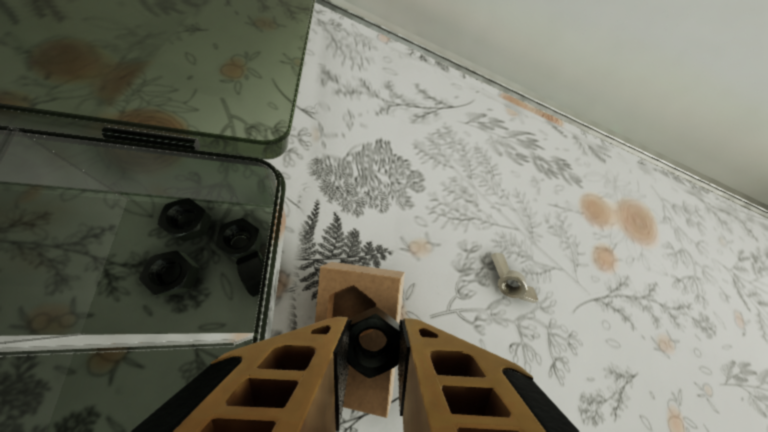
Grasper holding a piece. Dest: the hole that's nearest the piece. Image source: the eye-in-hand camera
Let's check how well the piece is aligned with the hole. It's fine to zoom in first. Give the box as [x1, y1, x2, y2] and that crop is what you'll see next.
[280, 220, 480, 420]
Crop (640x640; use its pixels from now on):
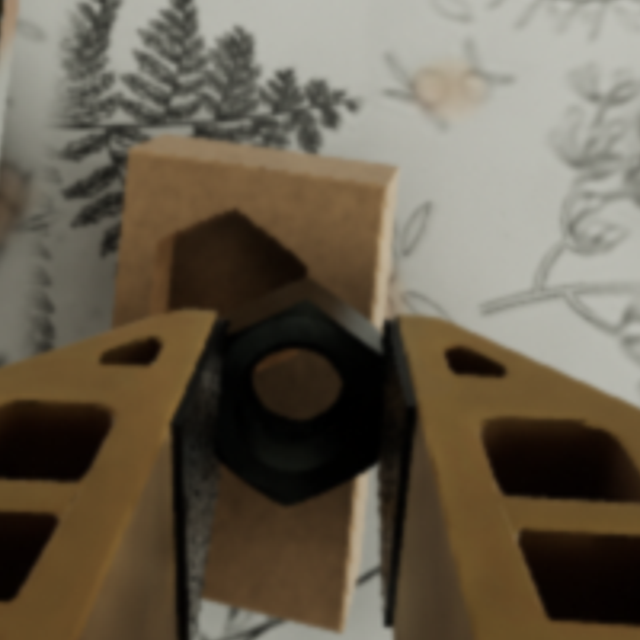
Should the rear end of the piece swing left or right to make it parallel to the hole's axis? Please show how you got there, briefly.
Leading end at (298, 367)
10 mm back along its center line: (295, 403)
If it were straight, that would be at (275, 411)
The difference has a component of 20.0 px right
At about 9.95 px/mm, that's 20.0 / 9.95 = 2.0 mm
Its rear end leans asin(2.0 / 10) = 12° that way, so its leading end points left
So: Left
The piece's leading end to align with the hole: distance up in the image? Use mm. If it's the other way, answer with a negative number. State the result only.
+3.6
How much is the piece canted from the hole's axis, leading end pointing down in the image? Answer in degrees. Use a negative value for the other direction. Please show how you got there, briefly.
Leading end at (298, 367)
10 mm back along its center line: (295, 403)
If it were straight, that would be at (275, 411)
The difference has a component of 8.1 px up in the image
At about 10.25 px/mm, that's 8.1 / 10.25 = 0.8 mm
Its rear end leans asin(0.8 / 10) = 5° that way, so its leading end points down in the image
So: +5
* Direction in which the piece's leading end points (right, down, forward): [-0.01, 0.09, 1.00]
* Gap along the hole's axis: 9.8 mm
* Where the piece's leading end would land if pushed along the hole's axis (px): (317, 333)
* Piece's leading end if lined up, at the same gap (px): (199, 326)
